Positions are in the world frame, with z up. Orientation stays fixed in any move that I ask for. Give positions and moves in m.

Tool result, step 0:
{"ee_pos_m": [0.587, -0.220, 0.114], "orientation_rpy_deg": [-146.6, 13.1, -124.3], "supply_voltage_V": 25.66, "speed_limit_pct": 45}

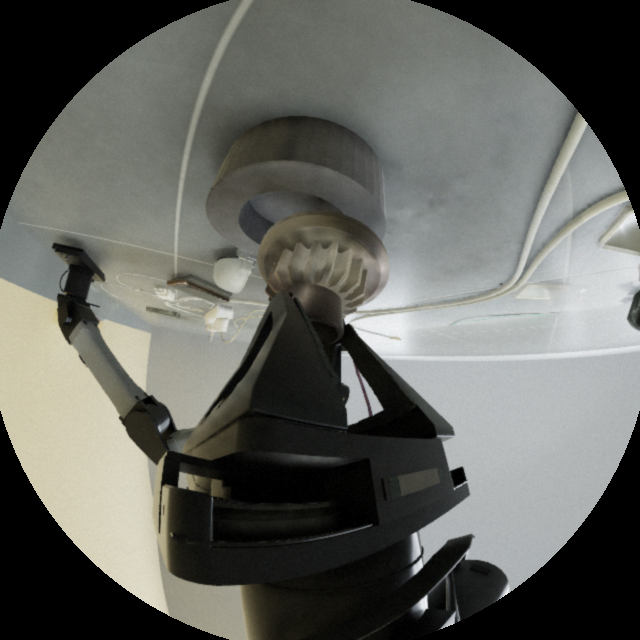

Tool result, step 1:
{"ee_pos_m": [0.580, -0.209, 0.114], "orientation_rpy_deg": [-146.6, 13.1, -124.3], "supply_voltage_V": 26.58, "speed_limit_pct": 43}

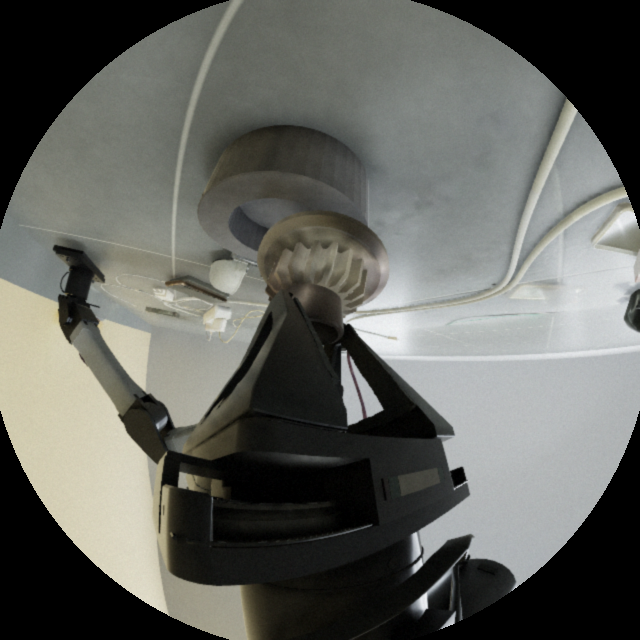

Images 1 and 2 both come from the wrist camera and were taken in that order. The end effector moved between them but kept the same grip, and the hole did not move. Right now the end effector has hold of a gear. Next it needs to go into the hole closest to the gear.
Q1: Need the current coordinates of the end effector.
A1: [0.580, -0.209, 0.114]
